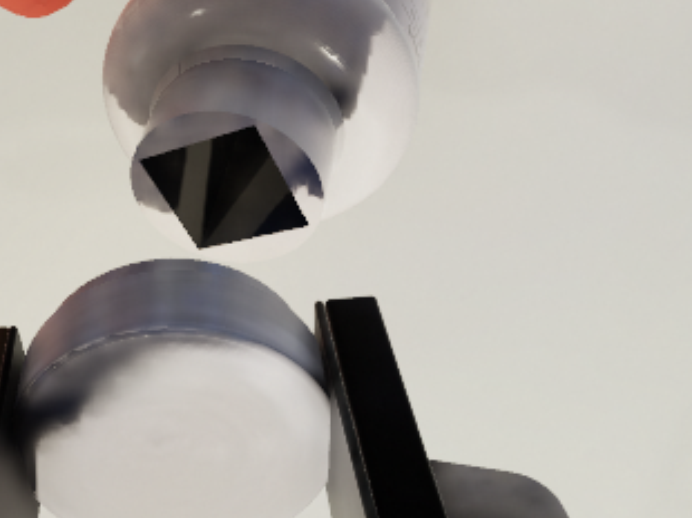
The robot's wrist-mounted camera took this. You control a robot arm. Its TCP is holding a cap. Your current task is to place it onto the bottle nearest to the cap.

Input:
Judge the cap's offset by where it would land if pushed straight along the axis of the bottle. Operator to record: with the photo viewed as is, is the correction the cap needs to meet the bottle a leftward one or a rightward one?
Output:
Leftward
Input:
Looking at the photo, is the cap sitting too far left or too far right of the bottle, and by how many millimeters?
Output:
Too far right, 0.9 mm
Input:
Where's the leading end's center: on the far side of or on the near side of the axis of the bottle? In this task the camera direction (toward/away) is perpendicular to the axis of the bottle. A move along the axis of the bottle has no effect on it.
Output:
near side
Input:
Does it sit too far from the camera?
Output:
No.
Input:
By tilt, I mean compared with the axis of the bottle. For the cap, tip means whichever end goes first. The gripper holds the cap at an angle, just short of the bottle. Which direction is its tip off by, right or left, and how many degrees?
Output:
Left, 12 degrees
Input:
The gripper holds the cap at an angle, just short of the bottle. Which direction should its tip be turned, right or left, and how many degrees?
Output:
Right, 12 degrees
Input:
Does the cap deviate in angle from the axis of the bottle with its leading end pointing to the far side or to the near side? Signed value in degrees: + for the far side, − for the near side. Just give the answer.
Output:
16
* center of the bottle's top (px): [224, 193]
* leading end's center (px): [172, 369]
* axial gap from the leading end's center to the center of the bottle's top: 0.0376 m
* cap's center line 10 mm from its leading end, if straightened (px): [152, 431]
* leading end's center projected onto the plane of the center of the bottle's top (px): [233, 183]
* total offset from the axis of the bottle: 0.0028 m
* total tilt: 20°
